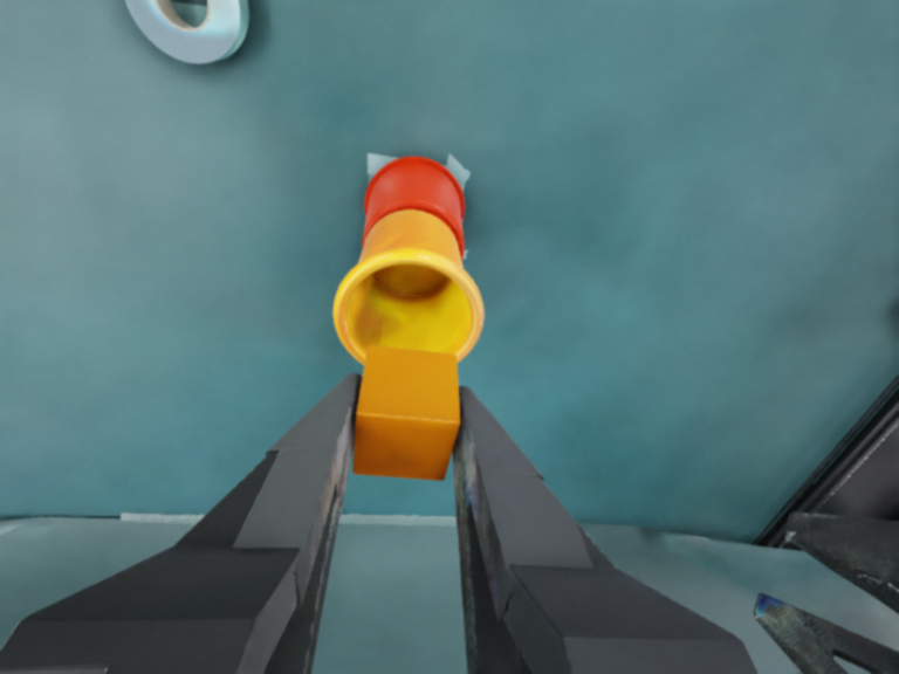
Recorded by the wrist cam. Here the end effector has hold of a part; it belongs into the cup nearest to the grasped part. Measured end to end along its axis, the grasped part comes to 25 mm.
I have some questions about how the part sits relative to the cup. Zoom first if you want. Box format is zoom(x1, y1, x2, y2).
zoom(170, 140, 570, 540)
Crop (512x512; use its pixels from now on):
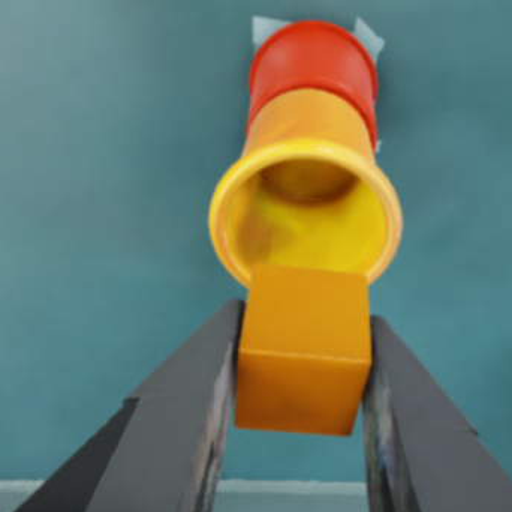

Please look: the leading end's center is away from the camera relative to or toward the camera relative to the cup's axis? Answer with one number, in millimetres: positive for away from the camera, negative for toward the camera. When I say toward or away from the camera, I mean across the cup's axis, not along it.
-12.6

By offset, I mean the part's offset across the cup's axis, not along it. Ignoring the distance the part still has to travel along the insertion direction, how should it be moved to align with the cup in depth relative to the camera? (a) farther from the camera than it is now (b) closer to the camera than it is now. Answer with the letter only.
a

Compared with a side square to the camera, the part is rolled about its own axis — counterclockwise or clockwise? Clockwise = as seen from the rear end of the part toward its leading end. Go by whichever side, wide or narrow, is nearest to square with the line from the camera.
clockwise

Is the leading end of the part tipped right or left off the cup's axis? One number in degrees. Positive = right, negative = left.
1

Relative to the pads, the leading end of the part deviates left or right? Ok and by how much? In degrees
right, 1 degree

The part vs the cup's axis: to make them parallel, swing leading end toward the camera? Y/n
no

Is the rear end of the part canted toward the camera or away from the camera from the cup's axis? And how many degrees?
away, 5 degrees
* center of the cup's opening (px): (305, 234)
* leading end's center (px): (304, 307)
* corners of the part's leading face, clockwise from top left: (253, 260), (367, 273), (349, 348), (247, 338)
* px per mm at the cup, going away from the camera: 2.7
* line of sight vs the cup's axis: 33 degrees
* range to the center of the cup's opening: 18.3 cm
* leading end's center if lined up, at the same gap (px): (301, 348)
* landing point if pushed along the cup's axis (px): (308, 198)
